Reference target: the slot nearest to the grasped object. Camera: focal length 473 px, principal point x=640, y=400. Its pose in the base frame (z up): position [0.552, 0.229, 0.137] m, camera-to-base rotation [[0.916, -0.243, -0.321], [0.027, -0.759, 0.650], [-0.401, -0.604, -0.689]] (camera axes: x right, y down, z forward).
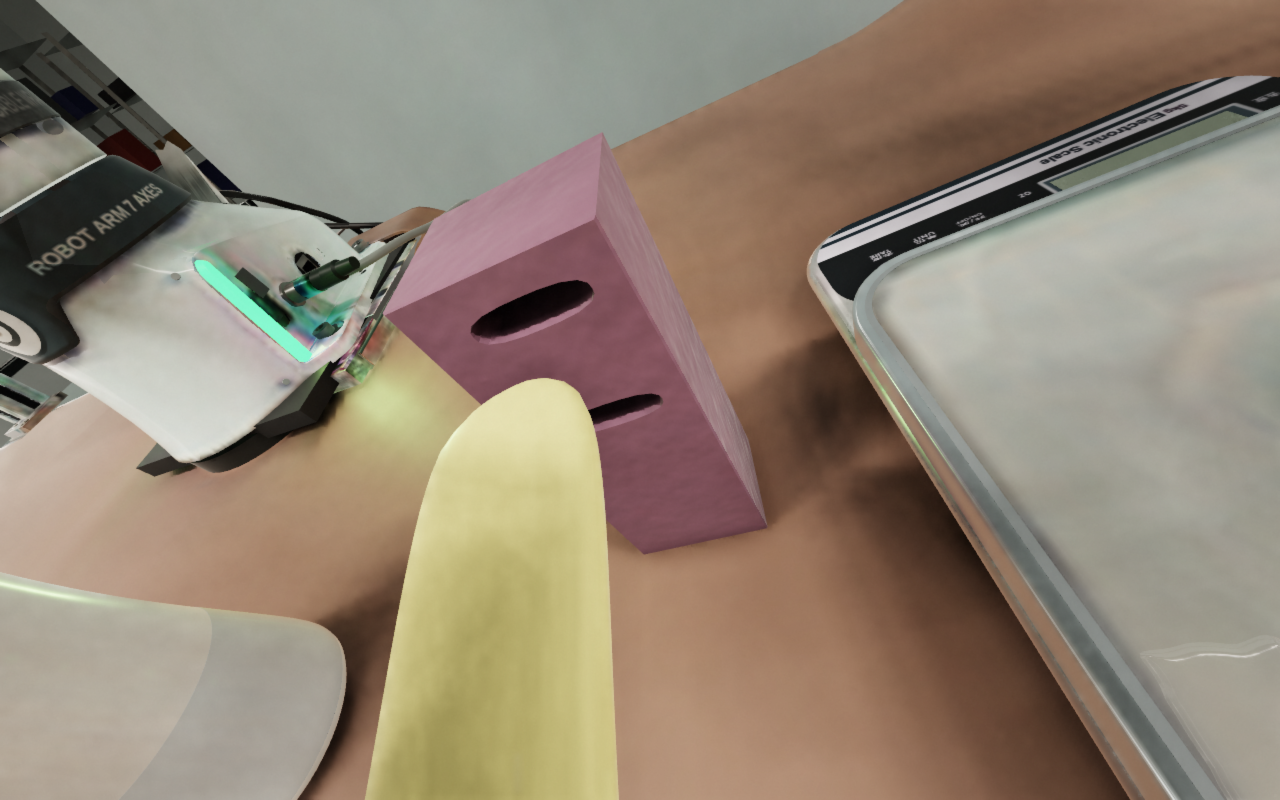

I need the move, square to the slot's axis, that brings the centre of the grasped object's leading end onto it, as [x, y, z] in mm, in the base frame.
[-0.2, 0.0, -0.3]
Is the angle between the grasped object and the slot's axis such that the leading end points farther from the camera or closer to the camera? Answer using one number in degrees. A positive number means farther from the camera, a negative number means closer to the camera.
+13.6
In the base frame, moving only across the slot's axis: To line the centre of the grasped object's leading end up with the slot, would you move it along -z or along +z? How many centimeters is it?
0.0 cm
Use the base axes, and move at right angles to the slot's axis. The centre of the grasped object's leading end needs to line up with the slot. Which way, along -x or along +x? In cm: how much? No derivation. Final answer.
0.0 cm
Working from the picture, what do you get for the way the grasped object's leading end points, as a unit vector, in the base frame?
[-0.26, 0.96, -0.12]
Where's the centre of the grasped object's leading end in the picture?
x=512, y=394
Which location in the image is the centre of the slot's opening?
x=530, y=314
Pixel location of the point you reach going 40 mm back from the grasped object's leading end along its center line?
x=488, y=699
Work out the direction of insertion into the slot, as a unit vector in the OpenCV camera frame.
[-0.02, -0.75, 0.67]
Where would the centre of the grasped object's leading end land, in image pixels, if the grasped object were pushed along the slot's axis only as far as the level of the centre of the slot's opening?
x=530, y=312
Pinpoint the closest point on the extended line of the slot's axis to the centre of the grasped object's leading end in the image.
x=512, y=396
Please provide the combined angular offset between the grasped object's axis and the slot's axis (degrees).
14.2 deg
